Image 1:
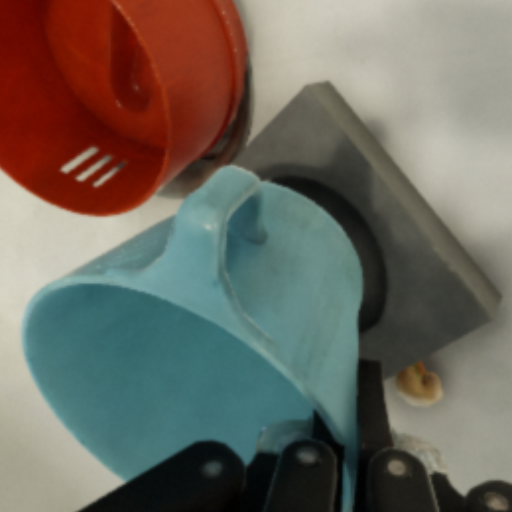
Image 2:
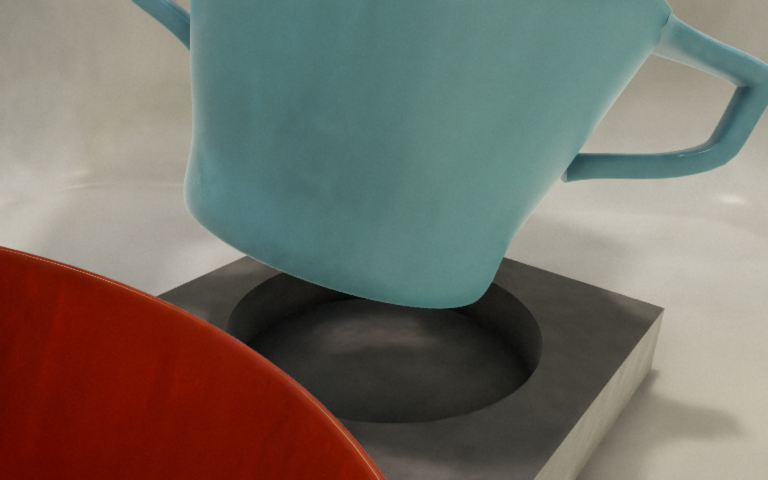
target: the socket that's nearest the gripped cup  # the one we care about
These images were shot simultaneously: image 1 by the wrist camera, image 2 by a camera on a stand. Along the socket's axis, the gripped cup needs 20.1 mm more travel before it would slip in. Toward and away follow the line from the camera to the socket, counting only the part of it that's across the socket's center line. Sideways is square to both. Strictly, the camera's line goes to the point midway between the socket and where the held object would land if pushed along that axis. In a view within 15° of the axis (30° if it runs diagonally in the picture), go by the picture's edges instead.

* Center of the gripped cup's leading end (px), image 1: (273, 255)
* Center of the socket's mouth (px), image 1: (300, 265)
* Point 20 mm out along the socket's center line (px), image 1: (273, 286)
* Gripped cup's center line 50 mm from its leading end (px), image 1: (203, 373)
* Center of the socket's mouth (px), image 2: (384, 323)
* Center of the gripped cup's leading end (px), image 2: (334, 247)
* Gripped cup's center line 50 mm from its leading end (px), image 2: (408, 25)
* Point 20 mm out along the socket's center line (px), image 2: (388, 246)
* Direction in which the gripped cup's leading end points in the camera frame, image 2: [-0.32, 0.92, 0.21]
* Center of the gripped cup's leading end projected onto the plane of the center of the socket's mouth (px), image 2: (333, 325)
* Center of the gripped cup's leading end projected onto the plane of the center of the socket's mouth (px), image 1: (301, 236)
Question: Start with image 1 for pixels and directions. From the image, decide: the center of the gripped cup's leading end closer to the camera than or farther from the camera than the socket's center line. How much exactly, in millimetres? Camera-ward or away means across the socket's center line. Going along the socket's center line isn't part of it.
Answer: Closer, 8.2 mm
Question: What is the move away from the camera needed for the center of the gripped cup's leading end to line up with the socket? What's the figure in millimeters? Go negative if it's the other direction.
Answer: +8.2
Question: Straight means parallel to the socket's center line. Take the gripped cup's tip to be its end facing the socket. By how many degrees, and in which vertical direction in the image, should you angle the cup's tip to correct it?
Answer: 19° down
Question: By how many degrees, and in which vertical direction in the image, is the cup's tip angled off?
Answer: 19° up
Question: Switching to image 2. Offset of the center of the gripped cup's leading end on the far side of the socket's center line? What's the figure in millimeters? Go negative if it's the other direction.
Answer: -1.7
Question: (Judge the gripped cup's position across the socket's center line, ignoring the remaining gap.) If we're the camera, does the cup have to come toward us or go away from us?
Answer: away from us
